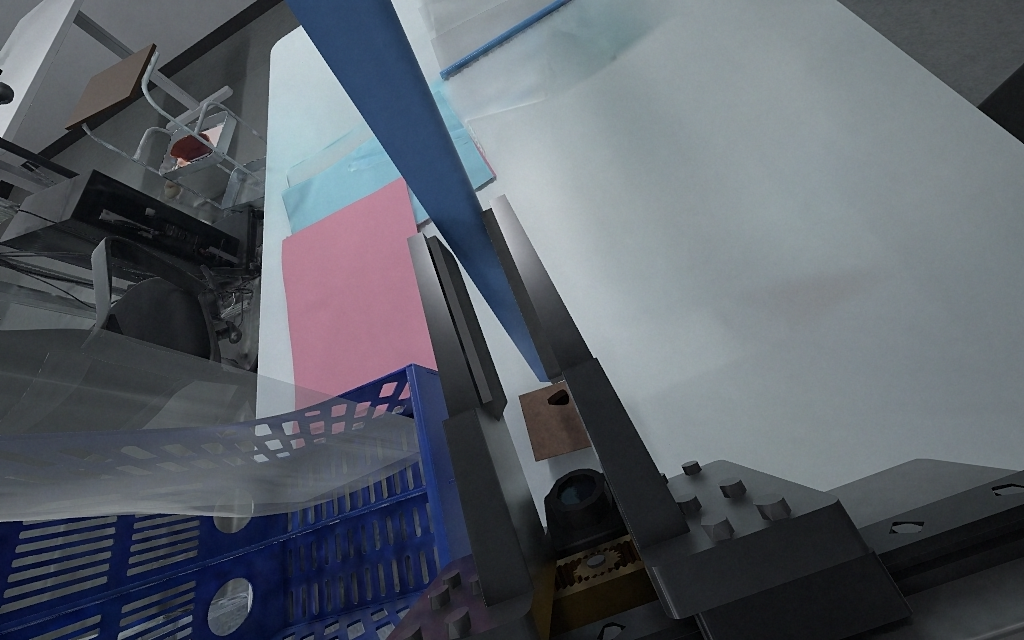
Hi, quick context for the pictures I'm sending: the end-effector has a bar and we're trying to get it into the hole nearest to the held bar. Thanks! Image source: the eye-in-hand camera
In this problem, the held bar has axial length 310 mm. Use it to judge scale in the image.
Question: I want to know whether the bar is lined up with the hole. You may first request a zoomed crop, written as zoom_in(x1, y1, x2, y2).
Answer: zoom_in(500, 340, 600, 440)
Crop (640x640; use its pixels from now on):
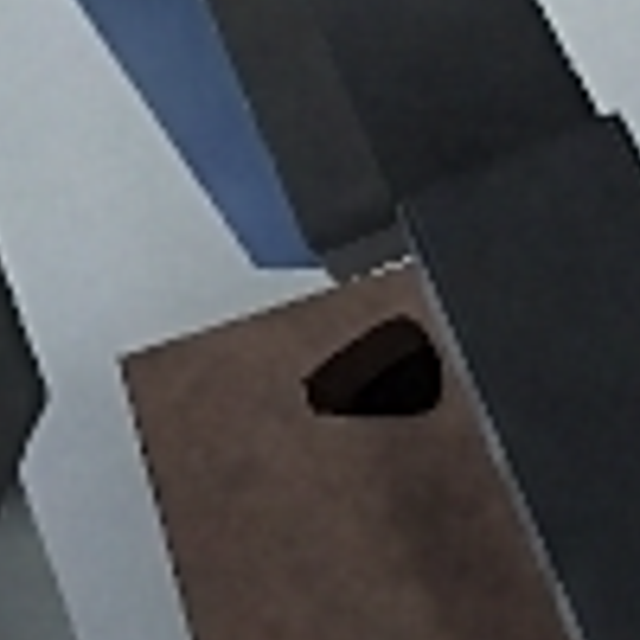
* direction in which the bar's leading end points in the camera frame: [0.22, 0.39, 0.89]

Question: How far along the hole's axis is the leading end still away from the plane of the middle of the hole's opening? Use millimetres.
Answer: Can't tell exactly when looking along the axis: about 16 to 46 mm. A side view would help.
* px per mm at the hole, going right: 7.7

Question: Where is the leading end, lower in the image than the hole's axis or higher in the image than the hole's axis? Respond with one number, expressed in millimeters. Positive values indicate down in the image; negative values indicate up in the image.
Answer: -12.7

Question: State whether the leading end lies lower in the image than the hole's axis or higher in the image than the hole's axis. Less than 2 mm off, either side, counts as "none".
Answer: higher

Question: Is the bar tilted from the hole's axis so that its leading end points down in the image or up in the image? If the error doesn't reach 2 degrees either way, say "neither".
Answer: down

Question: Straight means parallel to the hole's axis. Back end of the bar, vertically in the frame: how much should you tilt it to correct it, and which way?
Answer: 4°, down
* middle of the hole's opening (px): (372,376)
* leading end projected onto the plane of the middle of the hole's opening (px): (352,276)
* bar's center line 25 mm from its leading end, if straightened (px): (254,207)
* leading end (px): (304,242)
